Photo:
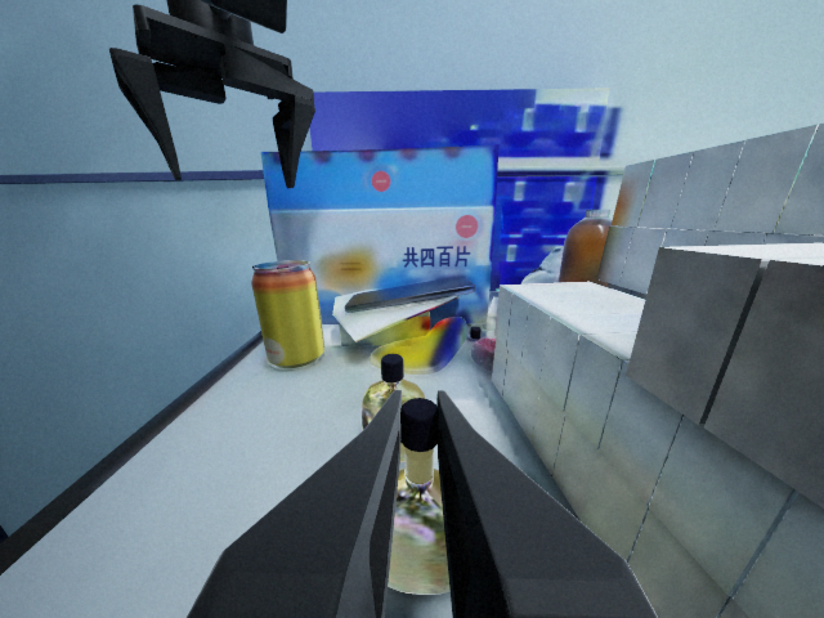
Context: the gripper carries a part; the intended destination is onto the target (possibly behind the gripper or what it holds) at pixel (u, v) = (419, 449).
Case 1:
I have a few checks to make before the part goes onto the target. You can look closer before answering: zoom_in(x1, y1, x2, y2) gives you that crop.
zoom_in(360, 360, 490, 490)
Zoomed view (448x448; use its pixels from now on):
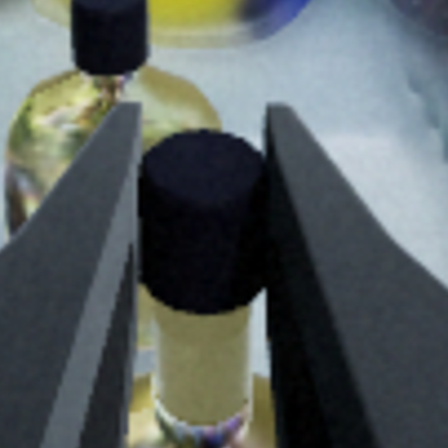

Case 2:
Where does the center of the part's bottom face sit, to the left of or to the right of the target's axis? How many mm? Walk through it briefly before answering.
Bottom at [203, 270], target at [202, 306]
Gap along the axis ≈ 5.8 mm
Pushed straight on, it lands at [204, 310]
Its miss has a component of 2.1 px to the right
Scale that way ≈ 8.6 px/mm
Offset = 2.1 / 8.6 = 0.2 mm
Answer: 0.2 mm right

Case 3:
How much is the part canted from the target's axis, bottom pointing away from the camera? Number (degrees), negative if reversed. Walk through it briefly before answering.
Bottom at [203, 270]
10 mm back along its center line: [204, 193]
If it were straight, that would be at [202, 198]
The difference has a component of 4.9 px further from the camera
At about 6.2 px/mm, that's 4.9 / 6.2 = 0.8 mm
Its top leans asin(0.8 / 10) = 5° that way, so its bottom points nearer to the camera
Answer: -5
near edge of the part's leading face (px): [204, 320]
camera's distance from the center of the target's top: 12.5 cm
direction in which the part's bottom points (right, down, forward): [0.00, 0.97, 0.24]
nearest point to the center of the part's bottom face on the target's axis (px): [201, 266]
